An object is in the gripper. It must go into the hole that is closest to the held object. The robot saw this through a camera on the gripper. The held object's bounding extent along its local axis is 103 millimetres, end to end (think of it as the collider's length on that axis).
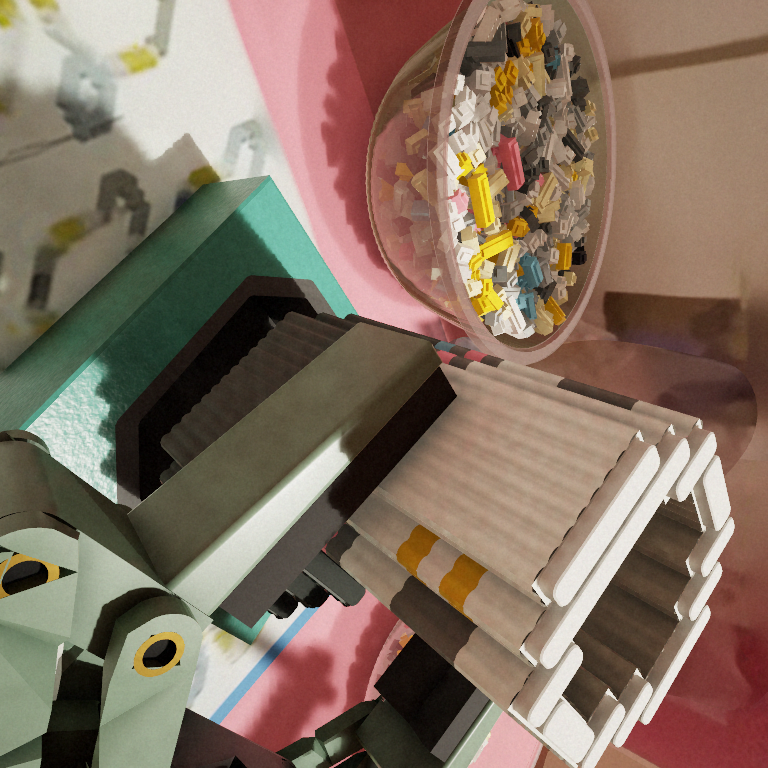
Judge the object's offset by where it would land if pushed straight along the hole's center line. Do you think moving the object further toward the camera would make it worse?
Yes
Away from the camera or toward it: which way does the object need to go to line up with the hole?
away
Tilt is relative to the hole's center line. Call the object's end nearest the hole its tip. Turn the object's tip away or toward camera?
toward
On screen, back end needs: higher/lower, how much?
Higher, 8°
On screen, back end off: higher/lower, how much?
Lower, 8°
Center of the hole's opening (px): (263, 423)
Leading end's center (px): (296, 443)
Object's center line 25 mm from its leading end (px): (341, 474)
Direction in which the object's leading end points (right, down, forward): [-0.60, -0.24, 0.76]
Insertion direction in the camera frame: [-0.75, -0.16, 0.65]
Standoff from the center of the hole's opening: 18.9 mm
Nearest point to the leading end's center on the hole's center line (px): (301, 435)
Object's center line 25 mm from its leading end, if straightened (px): (356, 464)
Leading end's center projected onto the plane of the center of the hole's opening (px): (258, 429)
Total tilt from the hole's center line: 12 deg
